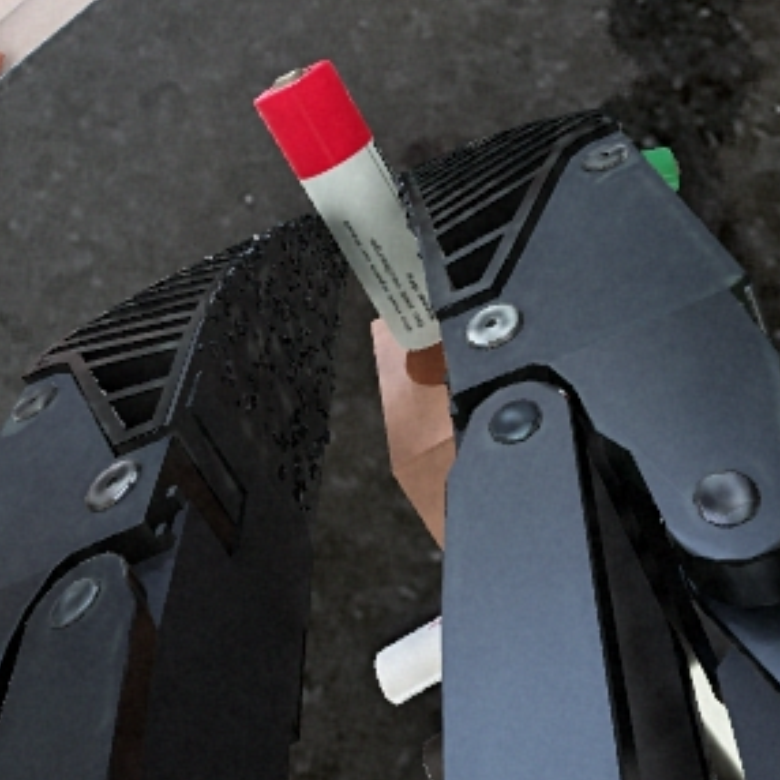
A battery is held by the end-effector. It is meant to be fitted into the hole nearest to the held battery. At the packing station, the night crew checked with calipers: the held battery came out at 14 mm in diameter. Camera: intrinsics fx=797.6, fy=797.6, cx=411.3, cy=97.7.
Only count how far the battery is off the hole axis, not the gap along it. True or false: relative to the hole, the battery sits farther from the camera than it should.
True
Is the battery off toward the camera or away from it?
away
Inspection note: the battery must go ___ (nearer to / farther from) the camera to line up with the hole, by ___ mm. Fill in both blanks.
Nearer to, 1.7 mm
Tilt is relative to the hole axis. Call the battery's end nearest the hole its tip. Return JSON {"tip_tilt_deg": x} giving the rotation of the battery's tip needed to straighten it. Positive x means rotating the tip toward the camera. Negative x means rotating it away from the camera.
{"tip_tilt_deg": -6}
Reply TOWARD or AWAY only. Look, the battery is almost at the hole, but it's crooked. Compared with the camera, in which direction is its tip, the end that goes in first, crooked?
TOWARD
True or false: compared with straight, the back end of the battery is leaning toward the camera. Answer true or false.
false
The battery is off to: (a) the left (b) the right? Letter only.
a
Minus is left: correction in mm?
1.6 mm
